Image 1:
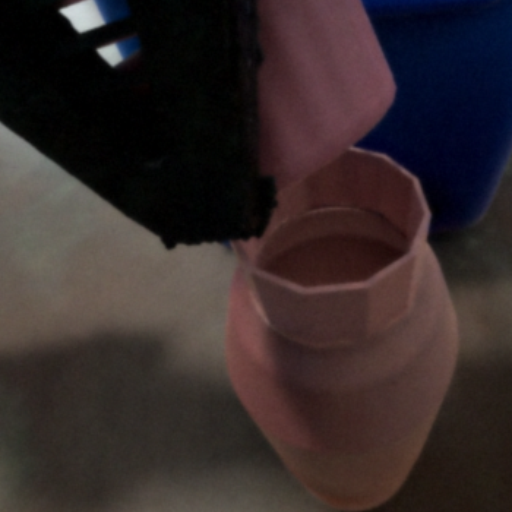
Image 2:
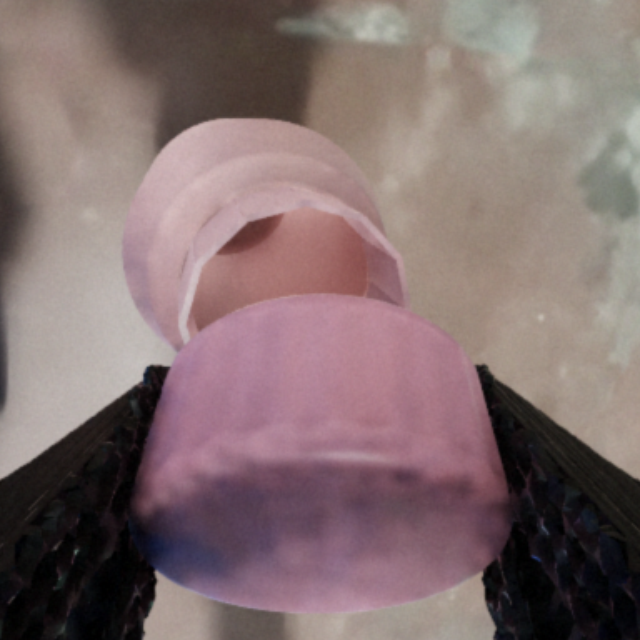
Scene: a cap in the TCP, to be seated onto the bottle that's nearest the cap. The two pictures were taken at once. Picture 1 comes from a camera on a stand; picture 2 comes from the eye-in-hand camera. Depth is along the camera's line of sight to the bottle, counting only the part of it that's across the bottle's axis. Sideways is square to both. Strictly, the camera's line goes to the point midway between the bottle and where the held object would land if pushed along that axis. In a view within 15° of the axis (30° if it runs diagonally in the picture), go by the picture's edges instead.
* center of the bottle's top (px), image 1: [327, 205]
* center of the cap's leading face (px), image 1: [282, 151]
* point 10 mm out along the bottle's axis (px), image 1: [324, 173]
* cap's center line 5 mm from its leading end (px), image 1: [270, 130]
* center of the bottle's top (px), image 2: [302, 317]
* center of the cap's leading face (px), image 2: [323, 394]
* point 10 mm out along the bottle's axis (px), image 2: [314, 337]
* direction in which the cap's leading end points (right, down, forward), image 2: [-0.01, -0.61, 0.79]
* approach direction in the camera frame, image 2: [-0.28, -0.20, 0.94]
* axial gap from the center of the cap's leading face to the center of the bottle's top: 15.8 mm
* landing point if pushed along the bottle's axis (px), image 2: [303, 356]
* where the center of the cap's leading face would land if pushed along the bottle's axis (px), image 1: [292, 203]

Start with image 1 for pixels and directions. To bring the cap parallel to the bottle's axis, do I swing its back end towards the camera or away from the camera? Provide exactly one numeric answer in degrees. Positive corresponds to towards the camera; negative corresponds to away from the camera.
22

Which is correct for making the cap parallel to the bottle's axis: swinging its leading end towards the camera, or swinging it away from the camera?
away

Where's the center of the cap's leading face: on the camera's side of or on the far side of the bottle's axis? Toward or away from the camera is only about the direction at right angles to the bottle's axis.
far side

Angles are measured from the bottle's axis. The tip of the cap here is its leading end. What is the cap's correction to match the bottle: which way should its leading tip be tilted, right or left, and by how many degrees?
Left, 20 degrees

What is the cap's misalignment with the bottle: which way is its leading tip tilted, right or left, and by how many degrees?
Right, 20 degrees
